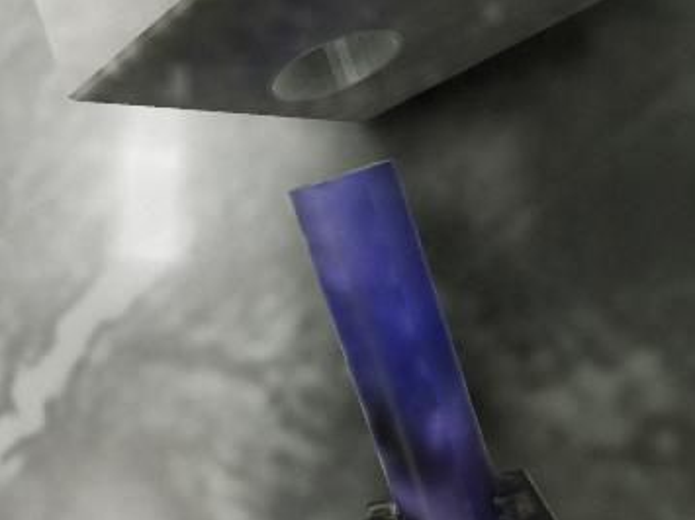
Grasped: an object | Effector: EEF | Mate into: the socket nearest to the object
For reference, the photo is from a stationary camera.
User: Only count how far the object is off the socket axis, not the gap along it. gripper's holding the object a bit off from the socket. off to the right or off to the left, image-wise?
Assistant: to the left
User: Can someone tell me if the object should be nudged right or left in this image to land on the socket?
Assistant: It should be nudged right.
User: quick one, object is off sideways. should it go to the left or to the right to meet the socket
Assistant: to the right
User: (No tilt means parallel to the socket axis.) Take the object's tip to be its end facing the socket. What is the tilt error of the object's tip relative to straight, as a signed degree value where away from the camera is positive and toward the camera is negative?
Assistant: -8.3°
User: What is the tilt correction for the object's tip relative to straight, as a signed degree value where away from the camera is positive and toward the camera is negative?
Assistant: +8.3°
